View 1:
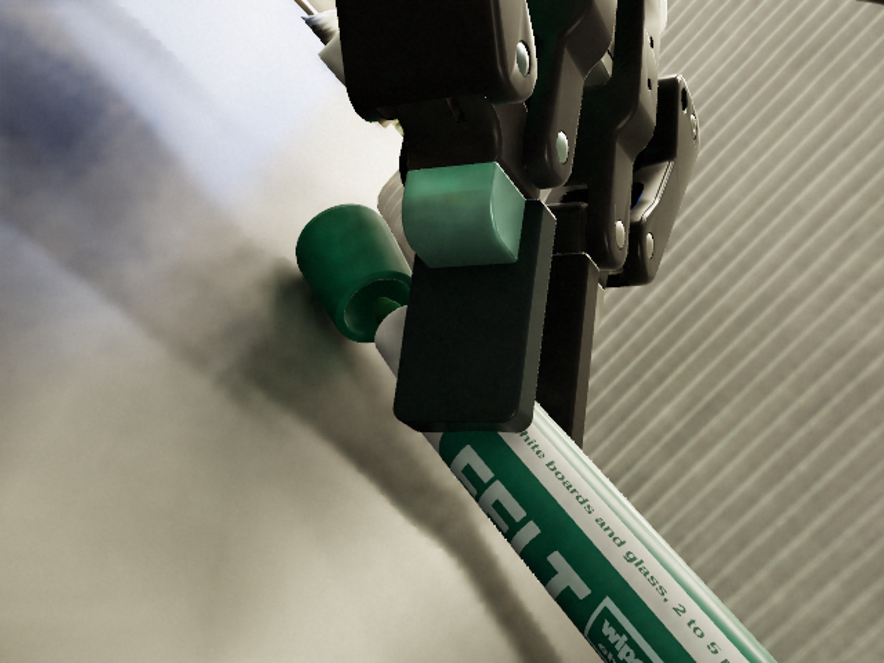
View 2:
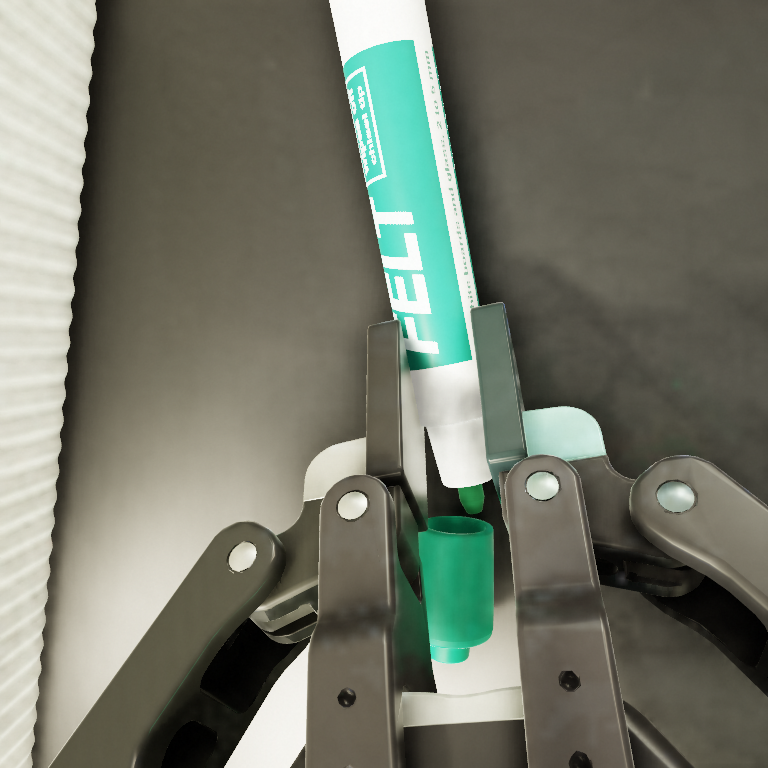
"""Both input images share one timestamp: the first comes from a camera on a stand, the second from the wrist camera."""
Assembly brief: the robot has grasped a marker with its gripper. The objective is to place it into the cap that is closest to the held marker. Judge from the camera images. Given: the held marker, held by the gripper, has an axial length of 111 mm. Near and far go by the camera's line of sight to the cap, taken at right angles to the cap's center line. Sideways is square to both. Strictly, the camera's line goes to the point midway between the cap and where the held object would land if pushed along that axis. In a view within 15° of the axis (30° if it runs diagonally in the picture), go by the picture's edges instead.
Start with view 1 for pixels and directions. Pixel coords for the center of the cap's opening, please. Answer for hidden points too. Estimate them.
[379, 308]

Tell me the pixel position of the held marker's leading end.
[379, 303]

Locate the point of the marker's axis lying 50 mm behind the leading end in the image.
[548, 499]

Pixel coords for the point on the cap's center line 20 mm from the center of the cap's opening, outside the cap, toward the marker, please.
[420, 373]

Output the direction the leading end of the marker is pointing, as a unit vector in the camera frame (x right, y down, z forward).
[-0.55, -0.62, 0.55]

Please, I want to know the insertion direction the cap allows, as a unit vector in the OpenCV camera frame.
[-0.39, -0.56, 0.73]

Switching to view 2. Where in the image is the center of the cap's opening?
[456, 525]

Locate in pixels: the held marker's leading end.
[474, 512]

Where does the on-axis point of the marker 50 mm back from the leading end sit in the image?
[430, 279]

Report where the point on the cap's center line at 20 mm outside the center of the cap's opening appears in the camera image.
[461, 433]

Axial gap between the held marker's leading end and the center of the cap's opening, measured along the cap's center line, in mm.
3 mm

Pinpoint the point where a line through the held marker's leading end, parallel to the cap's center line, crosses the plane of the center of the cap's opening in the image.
[474, 528]

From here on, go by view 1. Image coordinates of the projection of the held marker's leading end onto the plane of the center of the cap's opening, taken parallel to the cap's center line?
[372, 292]

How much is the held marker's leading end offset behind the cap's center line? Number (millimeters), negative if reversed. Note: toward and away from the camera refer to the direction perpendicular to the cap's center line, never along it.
-4

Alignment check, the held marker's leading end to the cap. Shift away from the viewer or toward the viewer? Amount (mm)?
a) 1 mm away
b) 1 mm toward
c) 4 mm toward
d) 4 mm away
d

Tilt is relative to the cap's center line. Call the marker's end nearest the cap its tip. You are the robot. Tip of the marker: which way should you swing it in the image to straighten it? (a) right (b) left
a

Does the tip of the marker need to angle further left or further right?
Further right

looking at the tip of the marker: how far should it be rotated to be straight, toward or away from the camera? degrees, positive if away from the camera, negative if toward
+12.5°

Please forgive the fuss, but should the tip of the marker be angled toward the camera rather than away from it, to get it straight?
No

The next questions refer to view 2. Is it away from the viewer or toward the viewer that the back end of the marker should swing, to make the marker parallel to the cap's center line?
away

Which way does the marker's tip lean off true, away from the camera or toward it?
Away
